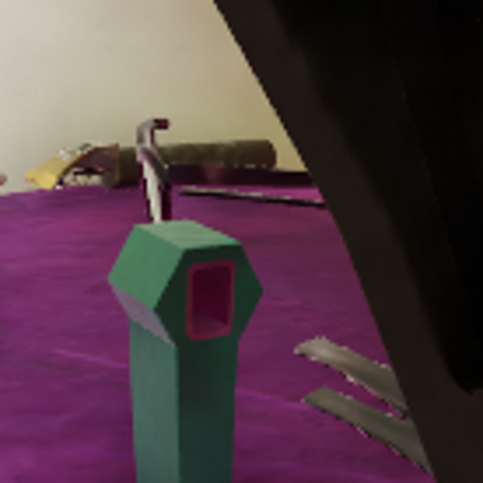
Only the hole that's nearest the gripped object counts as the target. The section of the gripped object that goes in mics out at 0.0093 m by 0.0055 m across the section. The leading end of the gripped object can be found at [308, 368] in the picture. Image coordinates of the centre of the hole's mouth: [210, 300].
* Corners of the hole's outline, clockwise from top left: [192, 270], [231, 264], [228, 328], [190, 335]
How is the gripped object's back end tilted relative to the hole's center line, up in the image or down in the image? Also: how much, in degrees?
Up, 2.6°
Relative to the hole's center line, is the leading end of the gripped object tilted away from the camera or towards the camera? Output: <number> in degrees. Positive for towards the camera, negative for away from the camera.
+0.9
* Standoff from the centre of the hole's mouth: 26.0 mm
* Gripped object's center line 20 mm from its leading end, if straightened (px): [397, 420]
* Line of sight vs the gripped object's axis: 43.7°
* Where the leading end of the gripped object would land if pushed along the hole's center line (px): [218, 316]
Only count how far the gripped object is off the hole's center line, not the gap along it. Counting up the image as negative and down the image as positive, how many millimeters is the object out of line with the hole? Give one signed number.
+1.8 mm
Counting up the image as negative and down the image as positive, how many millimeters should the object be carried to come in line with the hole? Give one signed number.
-1.8 mm
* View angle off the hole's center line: 35.0°
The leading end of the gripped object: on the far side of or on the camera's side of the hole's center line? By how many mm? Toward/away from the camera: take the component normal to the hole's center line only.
Far side, 3.0 mm
